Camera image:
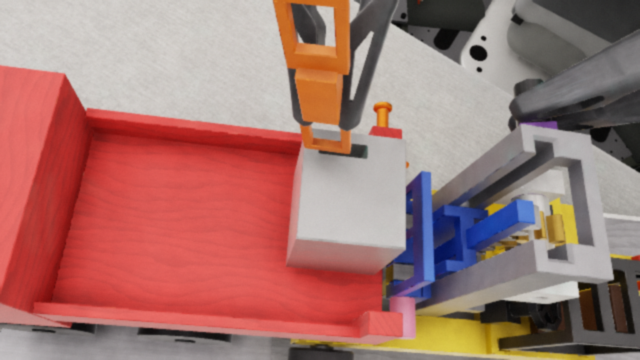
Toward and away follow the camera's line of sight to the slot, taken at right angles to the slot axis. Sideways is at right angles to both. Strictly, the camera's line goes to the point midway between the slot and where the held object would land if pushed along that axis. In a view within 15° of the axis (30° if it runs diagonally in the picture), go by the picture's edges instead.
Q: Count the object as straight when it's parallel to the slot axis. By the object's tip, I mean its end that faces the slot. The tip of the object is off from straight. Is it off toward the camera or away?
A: away
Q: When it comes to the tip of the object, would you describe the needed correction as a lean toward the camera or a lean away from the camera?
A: Toward
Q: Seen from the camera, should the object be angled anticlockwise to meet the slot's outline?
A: Yes
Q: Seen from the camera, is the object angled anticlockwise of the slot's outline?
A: No
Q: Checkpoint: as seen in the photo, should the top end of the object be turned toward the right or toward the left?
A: right
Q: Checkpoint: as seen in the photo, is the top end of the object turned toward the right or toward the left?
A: left
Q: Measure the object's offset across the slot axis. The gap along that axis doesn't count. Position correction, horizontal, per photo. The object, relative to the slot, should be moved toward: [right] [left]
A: Right
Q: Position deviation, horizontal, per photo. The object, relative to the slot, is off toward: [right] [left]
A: Left
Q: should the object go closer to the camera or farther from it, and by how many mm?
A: farther from the camera, 6.0 mm
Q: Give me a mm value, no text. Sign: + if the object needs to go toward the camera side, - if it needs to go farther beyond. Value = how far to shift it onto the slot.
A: -6.0
